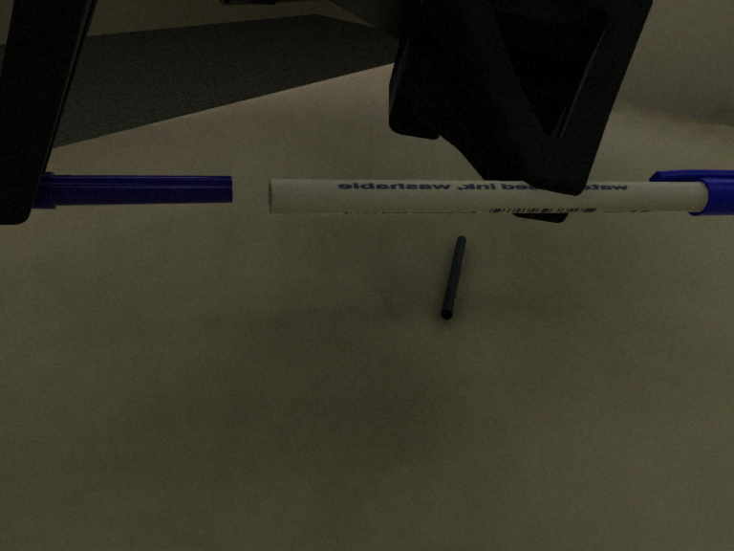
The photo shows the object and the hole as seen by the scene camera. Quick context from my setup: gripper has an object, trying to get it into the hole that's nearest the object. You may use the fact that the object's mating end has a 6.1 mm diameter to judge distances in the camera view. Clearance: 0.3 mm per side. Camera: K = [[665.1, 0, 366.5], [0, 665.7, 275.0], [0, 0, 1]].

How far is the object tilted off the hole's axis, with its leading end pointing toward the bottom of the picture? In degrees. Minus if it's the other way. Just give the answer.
-1
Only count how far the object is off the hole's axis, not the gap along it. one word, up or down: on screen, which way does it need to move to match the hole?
down
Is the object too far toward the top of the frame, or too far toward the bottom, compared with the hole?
Too far toward the top
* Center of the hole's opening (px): (270, 196)
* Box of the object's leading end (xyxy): [230, 175, 232, 202]
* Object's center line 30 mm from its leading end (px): (87, 190)
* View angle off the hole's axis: 83°
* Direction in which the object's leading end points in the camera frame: [0.97, -0.04, 0.26]
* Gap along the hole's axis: 8.9 mm
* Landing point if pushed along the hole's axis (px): (271, 189)
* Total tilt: 1°
